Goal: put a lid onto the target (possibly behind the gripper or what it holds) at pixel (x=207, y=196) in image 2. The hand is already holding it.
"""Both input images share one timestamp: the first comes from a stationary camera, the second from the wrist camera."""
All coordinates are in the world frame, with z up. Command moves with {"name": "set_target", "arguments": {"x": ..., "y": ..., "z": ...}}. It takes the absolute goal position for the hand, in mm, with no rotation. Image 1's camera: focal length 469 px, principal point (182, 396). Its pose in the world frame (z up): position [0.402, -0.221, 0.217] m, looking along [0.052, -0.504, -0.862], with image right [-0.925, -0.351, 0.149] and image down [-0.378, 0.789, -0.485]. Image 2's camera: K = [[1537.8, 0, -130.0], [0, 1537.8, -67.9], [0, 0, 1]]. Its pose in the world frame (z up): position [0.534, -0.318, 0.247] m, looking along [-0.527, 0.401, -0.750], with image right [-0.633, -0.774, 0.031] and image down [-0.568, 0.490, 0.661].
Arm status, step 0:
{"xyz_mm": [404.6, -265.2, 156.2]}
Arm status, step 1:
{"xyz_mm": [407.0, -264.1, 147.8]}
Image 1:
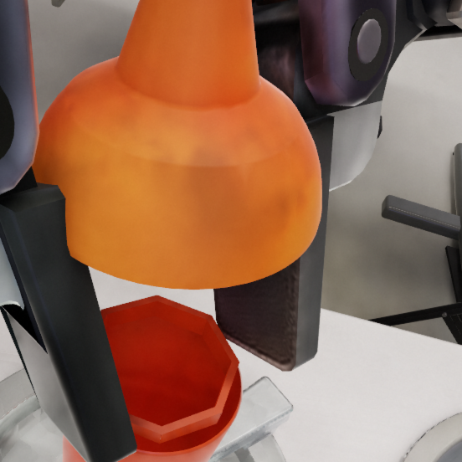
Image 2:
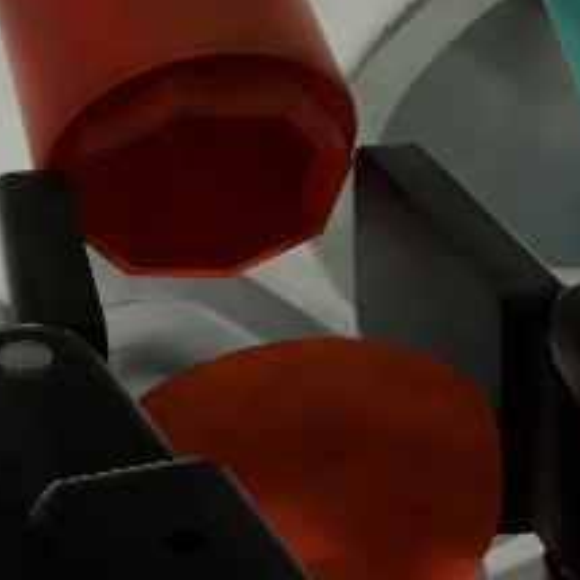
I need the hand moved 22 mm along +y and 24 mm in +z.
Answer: {"name": "set_target", "arguments": {"x": 407.0, "y": -242.1, "z": 171.8}}

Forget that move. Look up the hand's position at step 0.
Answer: [404.6, -265.2, 156.2]
